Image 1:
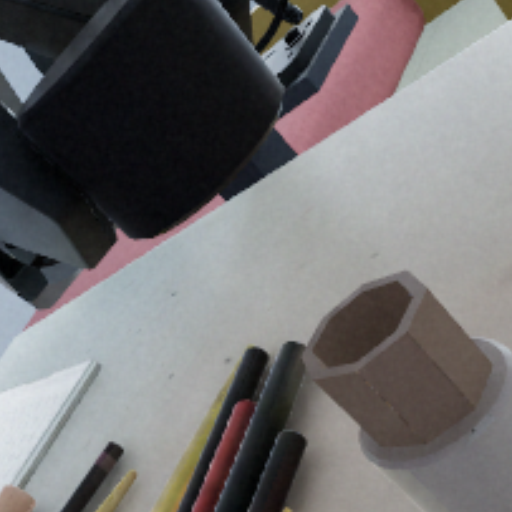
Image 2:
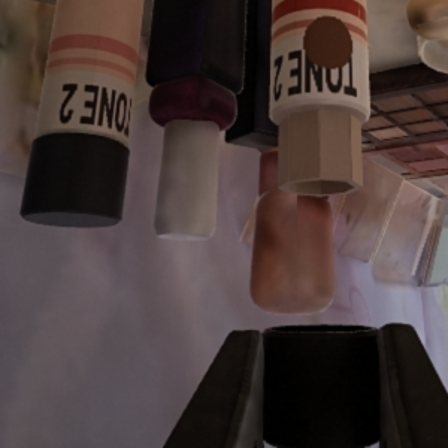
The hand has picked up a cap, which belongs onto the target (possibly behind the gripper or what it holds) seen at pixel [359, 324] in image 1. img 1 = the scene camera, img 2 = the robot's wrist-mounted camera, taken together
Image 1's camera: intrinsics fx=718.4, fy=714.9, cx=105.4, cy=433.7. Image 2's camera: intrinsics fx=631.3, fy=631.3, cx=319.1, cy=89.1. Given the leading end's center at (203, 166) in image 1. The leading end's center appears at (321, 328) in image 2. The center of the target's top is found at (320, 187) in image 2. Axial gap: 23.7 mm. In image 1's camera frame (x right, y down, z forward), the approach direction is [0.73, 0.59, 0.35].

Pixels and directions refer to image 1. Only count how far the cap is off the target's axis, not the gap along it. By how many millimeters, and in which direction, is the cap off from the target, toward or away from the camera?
1.4 mm away from the camera
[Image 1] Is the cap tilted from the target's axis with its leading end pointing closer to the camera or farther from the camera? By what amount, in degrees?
farther, 4.3°
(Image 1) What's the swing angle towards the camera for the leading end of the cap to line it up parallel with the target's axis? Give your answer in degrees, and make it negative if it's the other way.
4.3
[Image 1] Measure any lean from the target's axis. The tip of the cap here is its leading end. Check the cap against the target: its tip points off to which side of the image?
Left
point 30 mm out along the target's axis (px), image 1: (163, 116)
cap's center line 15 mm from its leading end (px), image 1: (94, 43)
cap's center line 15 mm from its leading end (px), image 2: (322, 429)
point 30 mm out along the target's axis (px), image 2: (321, 369)
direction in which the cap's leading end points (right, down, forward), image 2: [-0.01, -0.96, 0.29]
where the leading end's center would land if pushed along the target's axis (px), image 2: (320, 185)
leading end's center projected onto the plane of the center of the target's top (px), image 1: (351, 323)
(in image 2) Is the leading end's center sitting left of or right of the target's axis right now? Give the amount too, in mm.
0.0 mm
